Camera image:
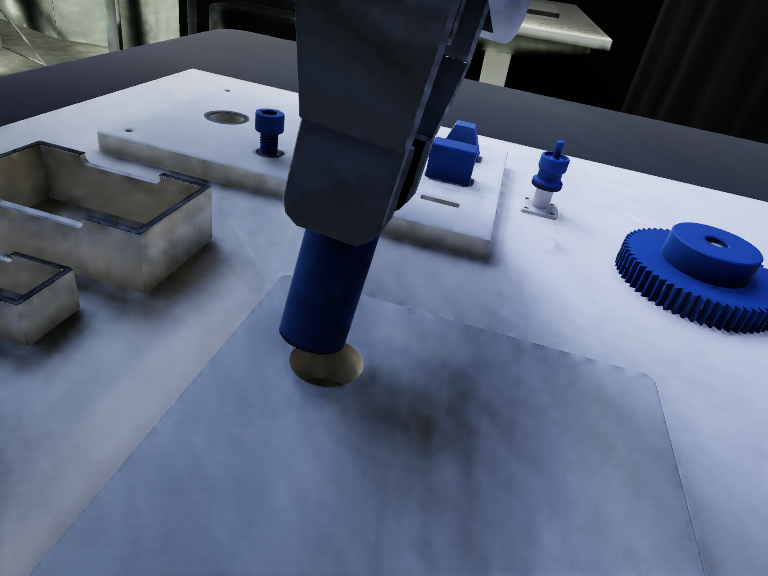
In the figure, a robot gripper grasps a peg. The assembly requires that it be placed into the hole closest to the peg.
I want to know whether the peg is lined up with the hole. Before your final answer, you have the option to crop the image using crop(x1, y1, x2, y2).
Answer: crop(200, 240, 420, 460)
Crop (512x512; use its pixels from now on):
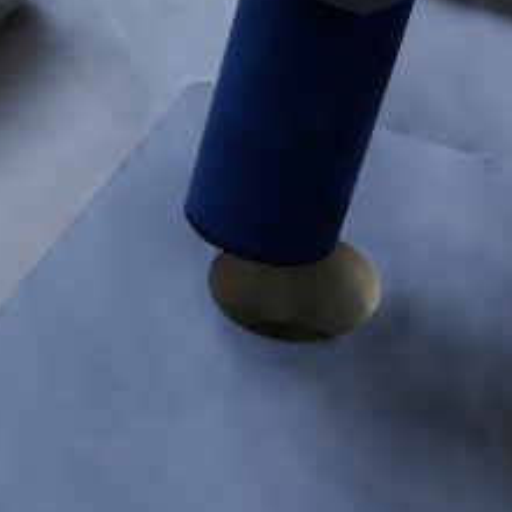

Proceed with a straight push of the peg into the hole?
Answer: Not yet. Swing the peg's top 9° left and 10° to the near side, pivoting on its lower end. Shift the peg 4 mm right and 1 mm to the near side. Then slide it straight in.
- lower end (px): (260, 226)
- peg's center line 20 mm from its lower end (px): (313, 46)
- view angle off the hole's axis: 49°
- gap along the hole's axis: 6 mm
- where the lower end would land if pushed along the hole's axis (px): (255, 268)
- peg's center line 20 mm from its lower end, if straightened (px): (278, 56)
